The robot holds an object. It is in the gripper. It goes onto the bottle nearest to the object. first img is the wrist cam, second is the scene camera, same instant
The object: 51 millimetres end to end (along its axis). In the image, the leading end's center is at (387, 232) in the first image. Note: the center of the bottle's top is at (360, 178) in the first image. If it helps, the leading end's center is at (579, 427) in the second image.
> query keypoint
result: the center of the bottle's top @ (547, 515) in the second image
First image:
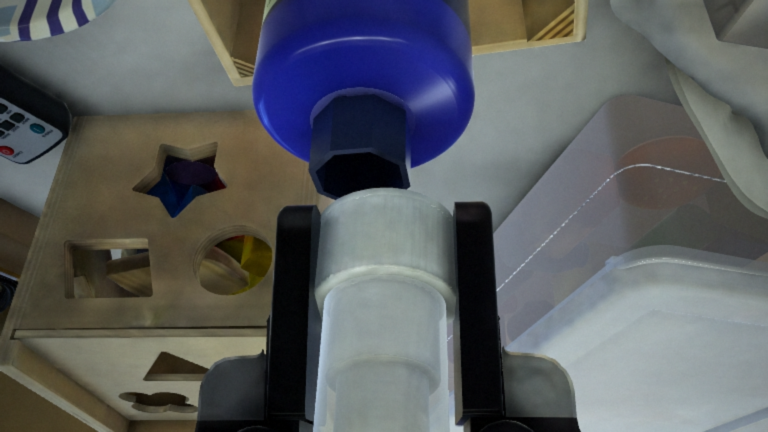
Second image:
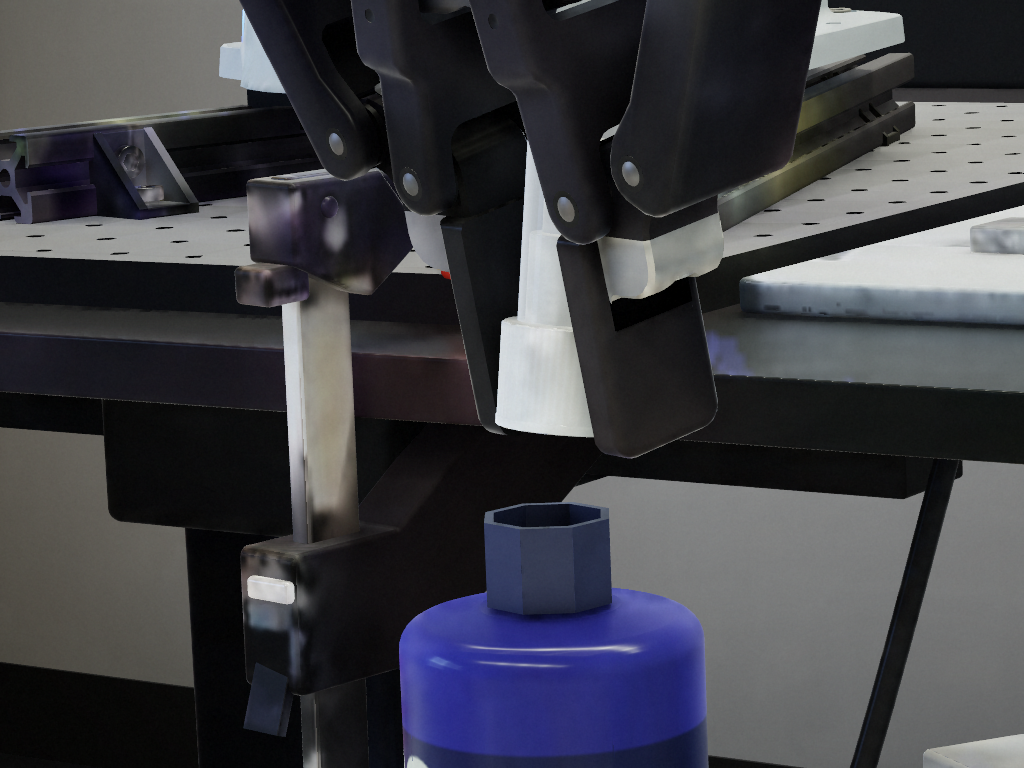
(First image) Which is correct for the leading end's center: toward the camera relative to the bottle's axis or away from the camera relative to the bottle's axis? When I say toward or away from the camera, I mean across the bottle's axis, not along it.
Toward

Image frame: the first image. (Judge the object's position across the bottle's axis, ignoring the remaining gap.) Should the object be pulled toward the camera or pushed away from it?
pushed
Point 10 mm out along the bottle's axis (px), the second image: (545, 455)

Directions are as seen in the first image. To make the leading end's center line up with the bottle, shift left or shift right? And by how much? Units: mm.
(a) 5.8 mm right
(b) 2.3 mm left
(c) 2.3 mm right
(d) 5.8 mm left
d
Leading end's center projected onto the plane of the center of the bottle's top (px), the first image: (388, 170)
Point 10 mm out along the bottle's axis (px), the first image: (358, 218)
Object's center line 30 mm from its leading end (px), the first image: (383, 373)
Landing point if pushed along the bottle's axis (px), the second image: (582, 517)

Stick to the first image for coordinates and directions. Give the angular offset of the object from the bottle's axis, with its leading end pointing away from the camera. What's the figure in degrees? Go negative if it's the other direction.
6

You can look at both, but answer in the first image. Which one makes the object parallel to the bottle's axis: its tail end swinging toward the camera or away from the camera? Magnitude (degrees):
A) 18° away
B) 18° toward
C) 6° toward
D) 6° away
D
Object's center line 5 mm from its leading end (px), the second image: (581, 397)
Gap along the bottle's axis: 15.2 mm
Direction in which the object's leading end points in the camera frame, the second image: [-0.05, 0.99, 0.10]

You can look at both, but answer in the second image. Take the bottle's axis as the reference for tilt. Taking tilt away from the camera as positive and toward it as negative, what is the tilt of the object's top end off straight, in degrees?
+4°

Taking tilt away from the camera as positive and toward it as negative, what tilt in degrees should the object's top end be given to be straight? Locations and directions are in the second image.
-4°
